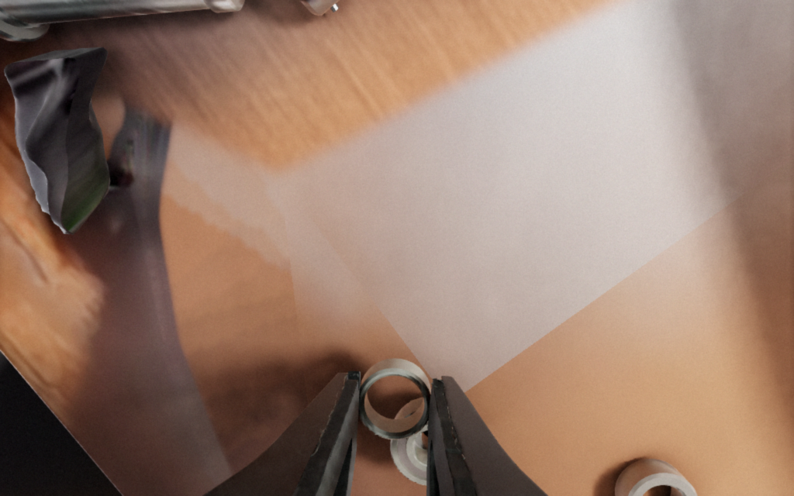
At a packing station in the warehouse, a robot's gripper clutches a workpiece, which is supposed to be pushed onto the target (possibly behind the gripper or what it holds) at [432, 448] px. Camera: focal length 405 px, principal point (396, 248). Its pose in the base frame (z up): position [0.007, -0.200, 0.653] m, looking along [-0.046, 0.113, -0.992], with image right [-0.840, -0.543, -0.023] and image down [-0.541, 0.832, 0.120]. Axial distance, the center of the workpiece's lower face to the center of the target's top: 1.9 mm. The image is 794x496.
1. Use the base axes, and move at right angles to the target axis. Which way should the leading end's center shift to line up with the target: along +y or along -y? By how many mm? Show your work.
Move right ≈ 8.7 mm, along [-0.82, -0.57, 0.00]
Move farther from the camera ≈ 16.8 mm, along [-0.57, 0.82, 0.00]
y: 8.7 × -0.57 + 16.8 × 0.82 = 8.8 mm
Answer: +y, 8.8 mm
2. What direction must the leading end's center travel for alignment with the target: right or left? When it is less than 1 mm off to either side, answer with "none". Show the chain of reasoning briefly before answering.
Leading end at (395, 391), target at (432, 448)
Gap along the axis ≈ 1.9 mm
Pushed straight on, it lands at (395, 387)
Its miss has a component of 34.2 px left
Scale that way ≈ 3.93 px/mm
Offset = 34.2 / 3.93 = 8.7 mm
Answer: Right
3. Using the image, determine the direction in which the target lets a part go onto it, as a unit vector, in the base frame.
[0.00, 0.00, -1.00]
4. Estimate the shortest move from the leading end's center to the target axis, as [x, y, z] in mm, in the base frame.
[-16.8, 8.7, 0.0]
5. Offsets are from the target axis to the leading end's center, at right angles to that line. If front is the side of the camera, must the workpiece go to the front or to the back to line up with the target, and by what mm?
To the back, 16.8 mm.
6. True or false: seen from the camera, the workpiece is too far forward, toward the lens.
True
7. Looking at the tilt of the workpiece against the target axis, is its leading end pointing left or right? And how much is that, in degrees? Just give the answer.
Right, 1 degree
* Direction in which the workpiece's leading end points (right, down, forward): [0.04, -0.12, 0.99]
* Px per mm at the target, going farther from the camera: 3.6
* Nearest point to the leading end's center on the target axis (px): (432, 453)
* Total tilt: 1 degree
